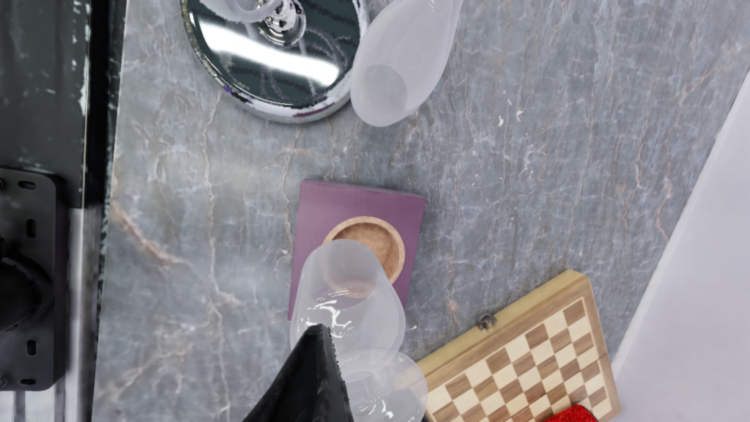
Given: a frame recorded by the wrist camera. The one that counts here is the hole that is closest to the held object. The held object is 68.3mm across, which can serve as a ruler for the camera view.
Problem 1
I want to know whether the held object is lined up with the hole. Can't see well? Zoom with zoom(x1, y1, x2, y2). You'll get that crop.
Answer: zoom(180, 82, 520, 422)
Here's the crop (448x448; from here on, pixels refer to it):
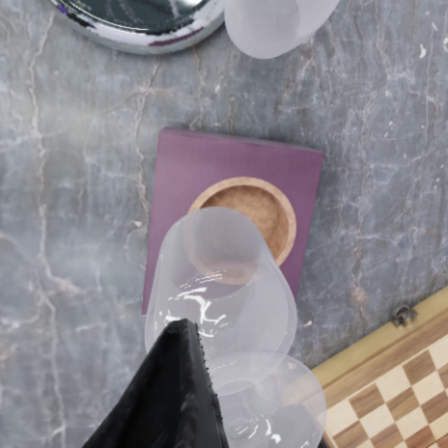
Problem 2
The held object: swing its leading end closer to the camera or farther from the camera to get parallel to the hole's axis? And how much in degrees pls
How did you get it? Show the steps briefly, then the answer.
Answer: Leading end at (213,255)
50 mm back along its center line: (220,304)
If it were straight, that would be at (220,302)
The difference has a component of 1.7 px farther from the camera
At about 1.76 px/mm, that's 1.7 / 1.76 = 1.0 mm
Its back end leans asin(1.0 / 50) = 1° that way, so its leading end points closer to the camera
Answer: 1° farther
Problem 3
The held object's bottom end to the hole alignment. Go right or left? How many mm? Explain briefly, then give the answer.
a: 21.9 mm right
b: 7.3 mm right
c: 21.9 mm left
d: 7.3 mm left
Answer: Leading end at (213,255), hole at (241,232)
Gap along the axis ≈ 13.6 mm
Pushed straight in, it lands at (212,246)
Its miss has a component of 31.7 px left
Scale that way ≈ 1.45 px/mm
Offset = 31.7 / 1.45 = 21.9 mm
Answer: a
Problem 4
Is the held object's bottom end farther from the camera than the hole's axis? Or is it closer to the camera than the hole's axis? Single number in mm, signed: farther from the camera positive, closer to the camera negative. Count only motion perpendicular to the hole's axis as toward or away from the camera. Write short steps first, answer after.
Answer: Leading end at (213,255), hole at (241,232)
Gap along the axis ≈ 13.6 mm
Pushed straight in, it lands at (212,246)
Its miss has a component of 5.0 px farther from the camera
Scale that way ≈ 1.32 px/mm
Offset = 5.0 / 1.32 = 3.8 mm
Answer: 3.8
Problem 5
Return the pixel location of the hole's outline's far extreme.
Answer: (251,275)
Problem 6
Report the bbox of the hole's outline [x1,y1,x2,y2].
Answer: [191, 185, 288, 277]
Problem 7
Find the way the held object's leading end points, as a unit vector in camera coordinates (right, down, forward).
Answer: [-0.21, -0.22, 0.95]
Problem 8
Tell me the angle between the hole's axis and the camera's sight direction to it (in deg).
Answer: 25
